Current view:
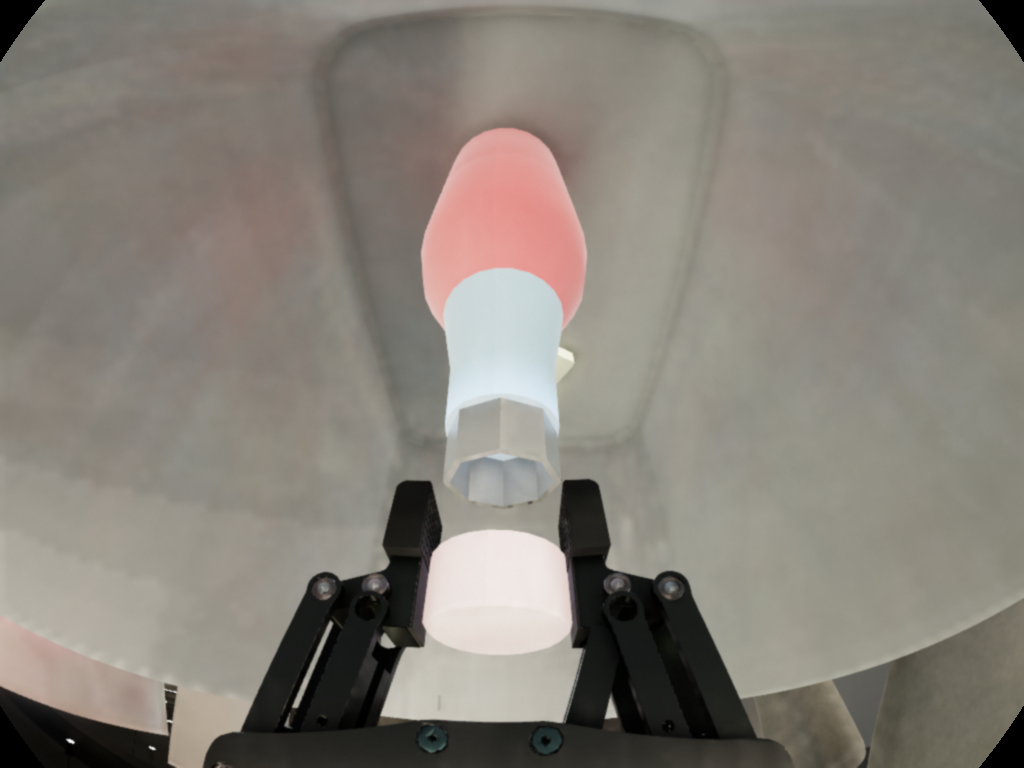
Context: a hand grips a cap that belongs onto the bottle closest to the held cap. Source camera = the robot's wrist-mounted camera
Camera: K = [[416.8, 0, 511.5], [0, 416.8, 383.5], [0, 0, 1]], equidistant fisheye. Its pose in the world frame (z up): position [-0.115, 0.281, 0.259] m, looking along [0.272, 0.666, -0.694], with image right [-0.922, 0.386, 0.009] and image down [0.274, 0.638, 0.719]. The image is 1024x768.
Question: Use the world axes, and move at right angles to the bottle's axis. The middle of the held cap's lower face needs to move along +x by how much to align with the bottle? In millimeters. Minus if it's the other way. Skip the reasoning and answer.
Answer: -6.5
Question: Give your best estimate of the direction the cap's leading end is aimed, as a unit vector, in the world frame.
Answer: [0.07, 0.19, -0.98]
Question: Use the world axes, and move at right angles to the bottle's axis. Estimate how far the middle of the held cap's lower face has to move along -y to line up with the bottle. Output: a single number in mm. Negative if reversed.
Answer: +12.9
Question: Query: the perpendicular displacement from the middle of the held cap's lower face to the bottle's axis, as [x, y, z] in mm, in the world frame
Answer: [-6.5, -12.9, 0.0]
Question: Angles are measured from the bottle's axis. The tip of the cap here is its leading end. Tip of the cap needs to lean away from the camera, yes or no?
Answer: No
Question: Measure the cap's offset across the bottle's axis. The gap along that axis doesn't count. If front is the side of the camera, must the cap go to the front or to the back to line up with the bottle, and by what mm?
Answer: To the front, 14.4 mm.
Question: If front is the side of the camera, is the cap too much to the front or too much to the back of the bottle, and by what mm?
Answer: Too much to the back, 14.4 mm.
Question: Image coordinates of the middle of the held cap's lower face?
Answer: (498, 568)
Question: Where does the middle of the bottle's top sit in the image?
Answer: (502, 482)
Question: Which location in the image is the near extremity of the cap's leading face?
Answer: (498, 529)
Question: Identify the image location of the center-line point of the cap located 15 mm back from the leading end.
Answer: (497, 629)
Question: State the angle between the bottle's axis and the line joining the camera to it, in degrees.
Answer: 59.6°
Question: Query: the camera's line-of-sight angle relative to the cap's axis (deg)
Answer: 59.7°
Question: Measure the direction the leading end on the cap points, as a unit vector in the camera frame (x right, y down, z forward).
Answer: [0.00, -0.56, 0.83]
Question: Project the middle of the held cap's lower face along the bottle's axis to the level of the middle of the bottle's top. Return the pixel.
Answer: (498, 513)
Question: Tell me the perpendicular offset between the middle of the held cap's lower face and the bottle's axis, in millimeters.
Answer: 14.4 mm
